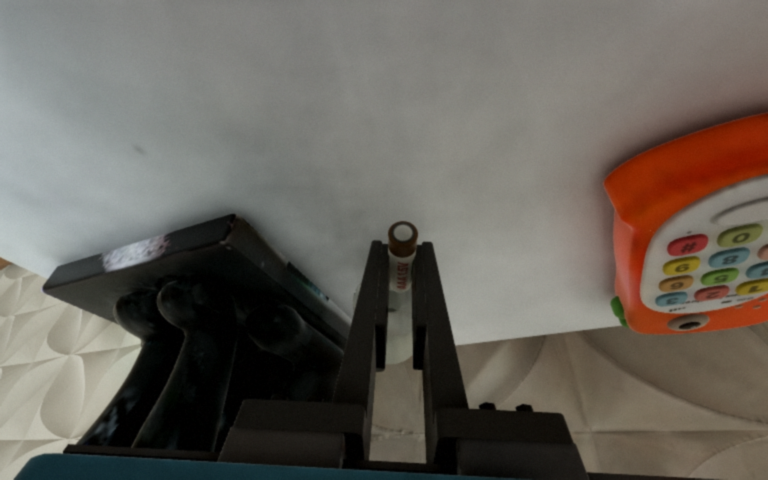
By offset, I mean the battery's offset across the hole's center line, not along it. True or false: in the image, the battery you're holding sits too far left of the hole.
False
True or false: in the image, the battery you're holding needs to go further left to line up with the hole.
True
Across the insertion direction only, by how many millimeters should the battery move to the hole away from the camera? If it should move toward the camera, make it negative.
-3.6 mm
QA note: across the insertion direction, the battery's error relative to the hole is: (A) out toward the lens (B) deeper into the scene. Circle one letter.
B
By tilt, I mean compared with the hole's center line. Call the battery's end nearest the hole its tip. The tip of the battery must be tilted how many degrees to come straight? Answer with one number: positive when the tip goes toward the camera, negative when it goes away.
+9°
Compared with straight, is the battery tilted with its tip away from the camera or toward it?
It's tilted with its tip away from the camera.
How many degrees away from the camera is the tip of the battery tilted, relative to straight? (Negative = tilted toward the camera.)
9°
